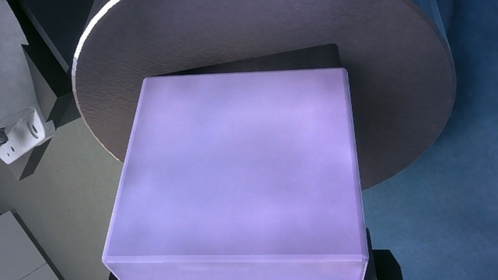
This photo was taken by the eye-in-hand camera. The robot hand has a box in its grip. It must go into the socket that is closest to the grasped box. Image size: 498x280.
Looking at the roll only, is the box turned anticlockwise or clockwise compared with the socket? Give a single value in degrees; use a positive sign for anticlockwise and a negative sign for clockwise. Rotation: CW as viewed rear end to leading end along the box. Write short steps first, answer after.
Across its leading end, its midline runs from (166, 133) to (341, 128)
Matched to the socket, that would run from (170, 142) to (341, 118)
So it's rolled about 10° clockwise
Final answer: -10
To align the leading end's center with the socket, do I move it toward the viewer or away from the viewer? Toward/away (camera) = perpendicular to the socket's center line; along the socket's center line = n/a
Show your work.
Leading end at (252, 131), socket at (260, 120)
Gap along the axis ≈ 7.3 mm
Pushed straight in, it lands at (253, 111)
Its miss has a component of 8.2 px toward the viewer
Scale that way ≈ 2.08 px/mm
Offset = 8.2 / 2.08 = 3.9 mm
Final answer: Away
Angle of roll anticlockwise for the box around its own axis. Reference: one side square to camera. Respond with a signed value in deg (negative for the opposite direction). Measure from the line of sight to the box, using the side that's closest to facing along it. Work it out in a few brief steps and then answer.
Across its leading end, its midline runs from (166, 133) to (341, 128)
Square to the camera, that would run from (164, 127) to (340, 134)
So it's rolled about 7° anticlockwise
Final answer: 7
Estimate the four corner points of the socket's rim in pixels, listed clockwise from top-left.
(145, 76), (336, 42), (357, 156), (208, 174)
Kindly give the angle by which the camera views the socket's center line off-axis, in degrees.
51
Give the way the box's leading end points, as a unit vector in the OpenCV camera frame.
[0.04, -0.80, 0.60]
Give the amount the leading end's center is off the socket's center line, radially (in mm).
4.6
